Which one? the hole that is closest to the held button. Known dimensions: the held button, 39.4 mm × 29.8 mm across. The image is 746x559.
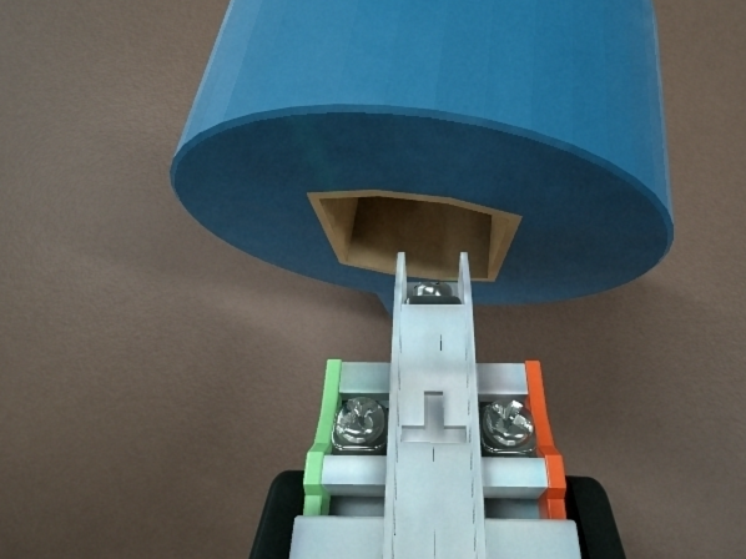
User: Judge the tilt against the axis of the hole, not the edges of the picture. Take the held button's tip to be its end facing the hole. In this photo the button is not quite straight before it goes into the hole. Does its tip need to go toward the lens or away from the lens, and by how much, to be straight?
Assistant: Toward the lens, 14°
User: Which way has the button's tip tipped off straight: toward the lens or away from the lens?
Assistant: Away from the lens, by 14°.
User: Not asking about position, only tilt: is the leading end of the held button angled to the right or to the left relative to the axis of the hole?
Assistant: Left
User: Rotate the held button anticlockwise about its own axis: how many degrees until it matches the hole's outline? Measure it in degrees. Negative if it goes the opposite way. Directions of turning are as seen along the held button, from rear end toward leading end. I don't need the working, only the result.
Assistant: -1
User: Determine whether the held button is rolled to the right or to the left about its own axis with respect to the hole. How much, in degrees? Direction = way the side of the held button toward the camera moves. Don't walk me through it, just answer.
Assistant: 1 degree left
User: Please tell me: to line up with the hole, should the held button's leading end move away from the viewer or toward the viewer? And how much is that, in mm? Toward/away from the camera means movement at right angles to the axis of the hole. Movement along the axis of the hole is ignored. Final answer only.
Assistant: 8.1 mm away
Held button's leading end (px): (432, 301)
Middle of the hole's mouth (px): (414, 244)
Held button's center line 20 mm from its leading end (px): (432, 420)
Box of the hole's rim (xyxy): [319, 196, 508, 277]
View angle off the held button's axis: 62 degrees
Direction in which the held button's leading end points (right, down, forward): [0.02, -0.78, 0.63]
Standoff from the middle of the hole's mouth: 13.0 mm
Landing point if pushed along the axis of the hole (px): (440, 232)
